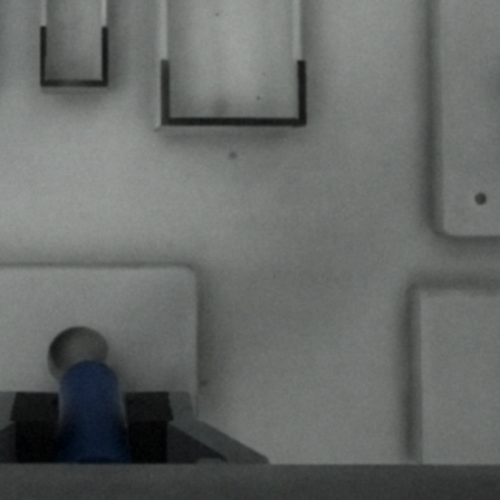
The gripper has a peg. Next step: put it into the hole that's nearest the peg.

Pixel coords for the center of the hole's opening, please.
[79, 358]

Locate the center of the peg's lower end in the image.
[89, 388]

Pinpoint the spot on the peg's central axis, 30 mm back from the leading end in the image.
[92, 445]

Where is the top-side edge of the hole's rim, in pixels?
[79, 326]

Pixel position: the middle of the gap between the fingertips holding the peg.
[92, 418]

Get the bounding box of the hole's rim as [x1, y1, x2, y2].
[48, 326, 110, 390]

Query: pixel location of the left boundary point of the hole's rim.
[47, 358]

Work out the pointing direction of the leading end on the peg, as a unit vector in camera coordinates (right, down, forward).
[-0.04, -0.12, 0.99]

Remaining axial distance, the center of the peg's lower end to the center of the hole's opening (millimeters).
Can't tell exactly from nearly end-on: roughly 0 to 13 mm. A side view would help.

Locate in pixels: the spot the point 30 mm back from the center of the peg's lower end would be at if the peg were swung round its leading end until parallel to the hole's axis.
[92, 425]

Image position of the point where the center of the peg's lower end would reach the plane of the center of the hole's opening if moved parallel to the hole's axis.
[89, 386]

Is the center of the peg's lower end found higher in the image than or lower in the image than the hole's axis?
Lower

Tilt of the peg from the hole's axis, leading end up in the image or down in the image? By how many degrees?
Up, 9°

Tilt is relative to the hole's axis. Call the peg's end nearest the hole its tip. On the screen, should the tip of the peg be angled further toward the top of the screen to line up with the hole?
No
